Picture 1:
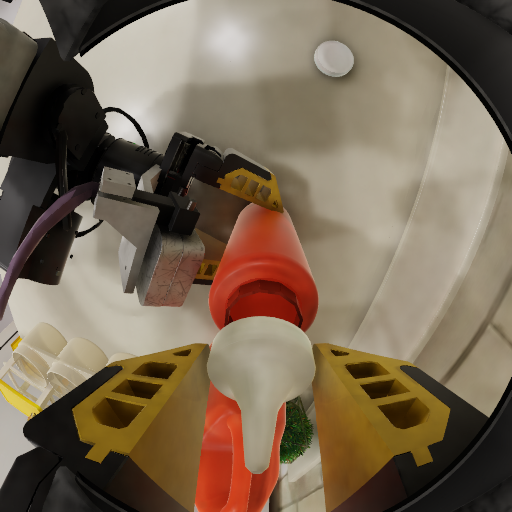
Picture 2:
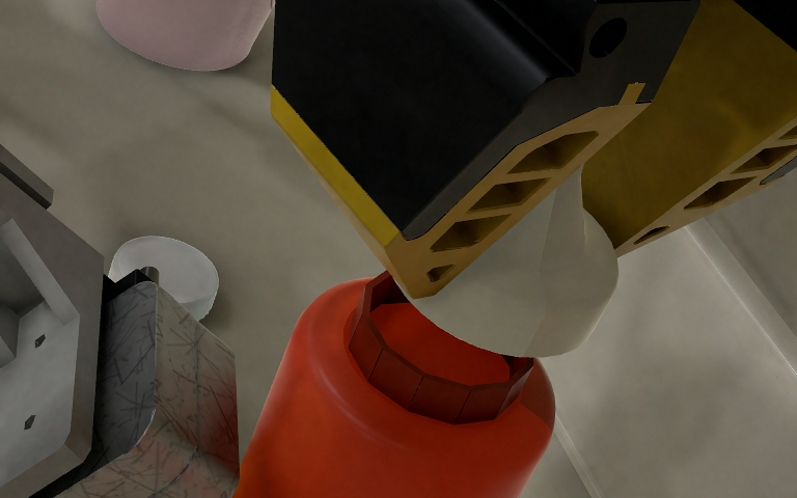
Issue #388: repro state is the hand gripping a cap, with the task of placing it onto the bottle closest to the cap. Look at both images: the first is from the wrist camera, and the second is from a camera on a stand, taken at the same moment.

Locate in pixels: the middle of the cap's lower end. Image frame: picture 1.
(261, 354)
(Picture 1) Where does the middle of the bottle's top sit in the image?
(263, 323)
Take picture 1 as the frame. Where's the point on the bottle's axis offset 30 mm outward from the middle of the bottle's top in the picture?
(263, 376)
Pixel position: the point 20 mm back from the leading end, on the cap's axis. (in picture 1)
(260, 393)
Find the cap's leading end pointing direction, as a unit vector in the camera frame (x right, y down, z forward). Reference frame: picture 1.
[0.04, -0.38, 0.92]
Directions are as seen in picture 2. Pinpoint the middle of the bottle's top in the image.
(449, 324)
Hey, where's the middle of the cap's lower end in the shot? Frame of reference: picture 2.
(490, 282)
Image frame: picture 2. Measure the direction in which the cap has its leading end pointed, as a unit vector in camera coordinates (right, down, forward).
[-0.31, 0.76, 0.57]
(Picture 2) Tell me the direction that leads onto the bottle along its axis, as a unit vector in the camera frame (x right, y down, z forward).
[-0.33, 0.75, 0.57]
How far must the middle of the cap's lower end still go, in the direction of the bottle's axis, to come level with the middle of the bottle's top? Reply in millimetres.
15 mm
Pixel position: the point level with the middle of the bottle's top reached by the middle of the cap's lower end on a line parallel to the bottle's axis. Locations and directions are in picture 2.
(461, 340)
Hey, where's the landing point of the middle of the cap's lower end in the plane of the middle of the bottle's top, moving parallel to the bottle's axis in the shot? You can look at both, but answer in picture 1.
(262, 331)
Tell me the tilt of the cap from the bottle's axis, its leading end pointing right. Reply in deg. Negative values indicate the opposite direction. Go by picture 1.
1
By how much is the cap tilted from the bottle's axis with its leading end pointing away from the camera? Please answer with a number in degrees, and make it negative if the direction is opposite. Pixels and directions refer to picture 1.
1
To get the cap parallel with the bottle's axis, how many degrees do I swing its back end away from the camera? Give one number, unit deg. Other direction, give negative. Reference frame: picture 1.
1
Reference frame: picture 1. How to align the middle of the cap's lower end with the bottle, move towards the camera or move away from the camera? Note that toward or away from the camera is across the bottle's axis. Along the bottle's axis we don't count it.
Towards
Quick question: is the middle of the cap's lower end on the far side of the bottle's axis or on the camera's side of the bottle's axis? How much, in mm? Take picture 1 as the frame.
4 mm to the far side
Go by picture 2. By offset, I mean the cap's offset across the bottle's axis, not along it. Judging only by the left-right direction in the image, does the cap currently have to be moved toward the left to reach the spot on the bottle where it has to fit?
Yes
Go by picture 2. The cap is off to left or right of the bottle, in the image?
Right
